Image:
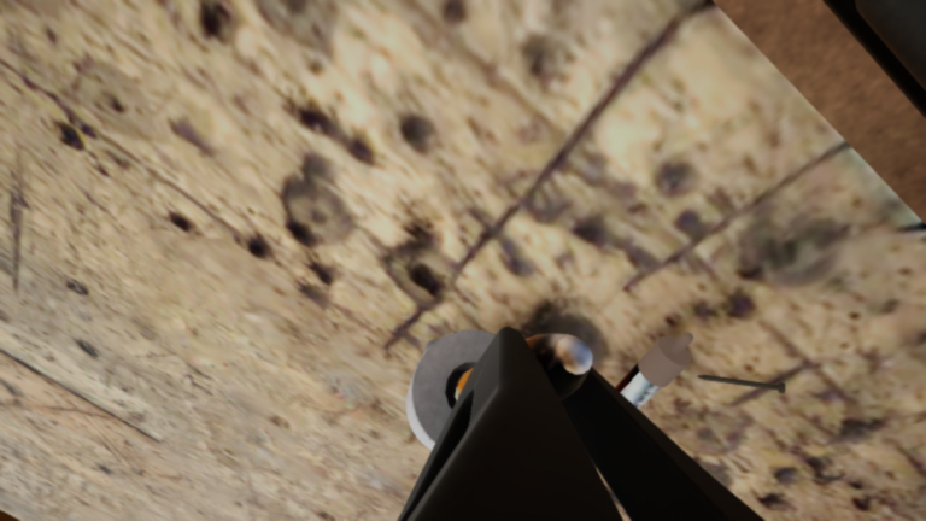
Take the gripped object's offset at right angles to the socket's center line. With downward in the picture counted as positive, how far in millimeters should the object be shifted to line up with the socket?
-1.6 mm
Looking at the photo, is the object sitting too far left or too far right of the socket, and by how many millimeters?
Too far right, 0.6 mm
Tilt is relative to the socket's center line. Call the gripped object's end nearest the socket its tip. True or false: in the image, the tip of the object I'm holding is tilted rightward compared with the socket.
False
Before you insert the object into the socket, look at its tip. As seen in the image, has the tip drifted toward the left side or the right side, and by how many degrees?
The left side, 8.7 degrees
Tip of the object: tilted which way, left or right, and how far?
8.7° to the left
